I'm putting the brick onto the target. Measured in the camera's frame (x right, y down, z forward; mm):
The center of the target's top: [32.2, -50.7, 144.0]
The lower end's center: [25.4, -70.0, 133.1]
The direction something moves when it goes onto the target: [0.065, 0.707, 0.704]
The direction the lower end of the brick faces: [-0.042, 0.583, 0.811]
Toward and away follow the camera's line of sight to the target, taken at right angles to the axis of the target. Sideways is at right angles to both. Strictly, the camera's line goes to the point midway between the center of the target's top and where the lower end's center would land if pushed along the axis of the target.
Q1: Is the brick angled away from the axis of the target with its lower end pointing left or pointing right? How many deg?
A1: Left, 8 degrees
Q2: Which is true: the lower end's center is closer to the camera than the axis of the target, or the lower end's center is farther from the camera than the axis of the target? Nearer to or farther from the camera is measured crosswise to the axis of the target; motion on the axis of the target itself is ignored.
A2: Farther
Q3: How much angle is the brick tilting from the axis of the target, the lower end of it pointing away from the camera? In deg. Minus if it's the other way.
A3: 8
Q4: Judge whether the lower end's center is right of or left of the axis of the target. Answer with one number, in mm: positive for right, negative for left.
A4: -6.3
